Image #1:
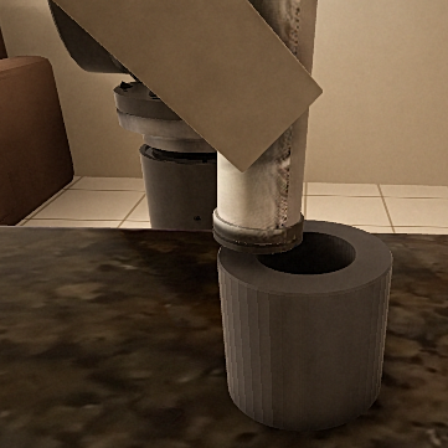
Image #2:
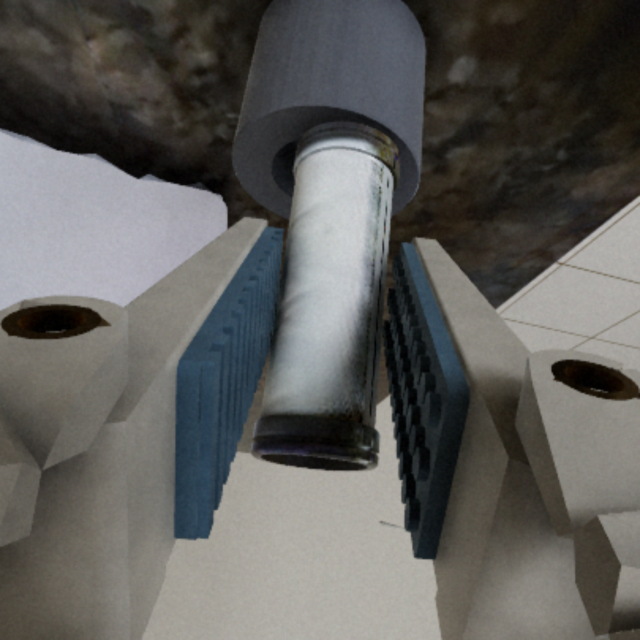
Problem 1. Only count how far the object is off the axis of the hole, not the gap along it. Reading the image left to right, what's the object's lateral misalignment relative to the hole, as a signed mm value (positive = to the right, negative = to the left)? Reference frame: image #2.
+4.0 mm
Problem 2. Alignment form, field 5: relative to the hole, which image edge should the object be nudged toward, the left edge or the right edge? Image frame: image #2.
Left edge
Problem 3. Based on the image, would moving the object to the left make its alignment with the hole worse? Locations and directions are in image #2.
No
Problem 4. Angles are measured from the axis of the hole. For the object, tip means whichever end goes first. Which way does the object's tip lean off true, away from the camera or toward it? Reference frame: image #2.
Toward
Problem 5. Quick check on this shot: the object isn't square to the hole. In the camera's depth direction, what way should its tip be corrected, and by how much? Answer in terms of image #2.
Away from the camera, 4°
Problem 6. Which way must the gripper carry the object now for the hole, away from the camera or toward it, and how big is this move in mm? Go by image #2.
Away from the camera, 10.3 mm.
